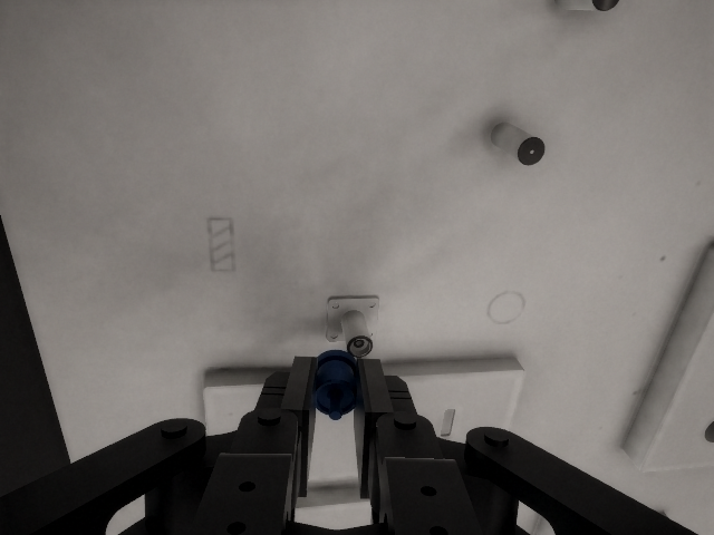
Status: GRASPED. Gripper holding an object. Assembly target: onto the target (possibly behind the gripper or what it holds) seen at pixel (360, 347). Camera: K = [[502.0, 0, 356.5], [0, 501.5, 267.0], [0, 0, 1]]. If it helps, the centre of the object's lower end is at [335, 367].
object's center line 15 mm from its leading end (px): [334, 398]
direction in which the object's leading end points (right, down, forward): [-0.02, -0.41, 0.91]
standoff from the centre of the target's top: 1.9 mm
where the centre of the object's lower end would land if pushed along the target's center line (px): [334, 364]
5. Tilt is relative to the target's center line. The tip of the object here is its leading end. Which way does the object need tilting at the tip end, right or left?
Left
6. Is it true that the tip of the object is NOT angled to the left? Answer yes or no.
yes
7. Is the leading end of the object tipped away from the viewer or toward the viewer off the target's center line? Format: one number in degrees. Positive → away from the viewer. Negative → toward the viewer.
5
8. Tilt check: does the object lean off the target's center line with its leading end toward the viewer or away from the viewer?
away
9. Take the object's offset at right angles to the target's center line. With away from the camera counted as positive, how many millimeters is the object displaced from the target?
4.2 mm
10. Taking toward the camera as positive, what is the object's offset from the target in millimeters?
-4.2 mm
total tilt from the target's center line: 9 degrees
